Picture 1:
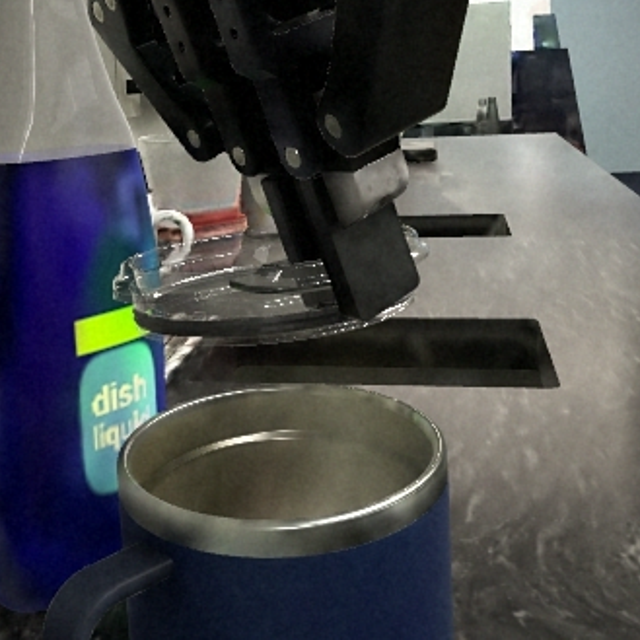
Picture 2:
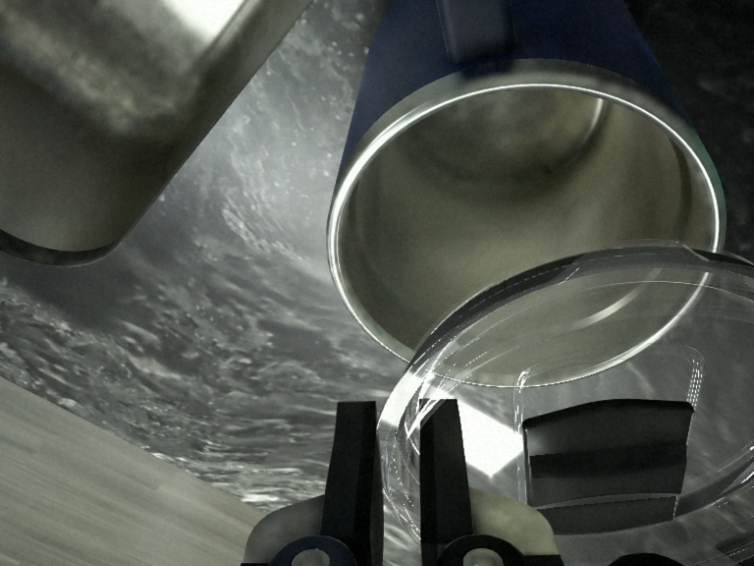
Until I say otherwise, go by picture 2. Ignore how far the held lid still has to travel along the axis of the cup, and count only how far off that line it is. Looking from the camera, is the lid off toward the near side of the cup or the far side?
Far side
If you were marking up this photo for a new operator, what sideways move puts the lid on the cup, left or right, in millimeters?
Left, 11.8 mm
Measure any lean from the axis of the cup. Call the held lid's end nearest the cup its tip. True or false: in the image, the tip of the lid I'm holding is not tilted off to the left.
False
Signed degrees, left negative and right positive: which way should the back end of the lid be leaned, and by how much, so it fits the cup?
-5°
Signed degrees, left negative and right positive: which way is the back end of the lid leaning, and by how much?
+5°
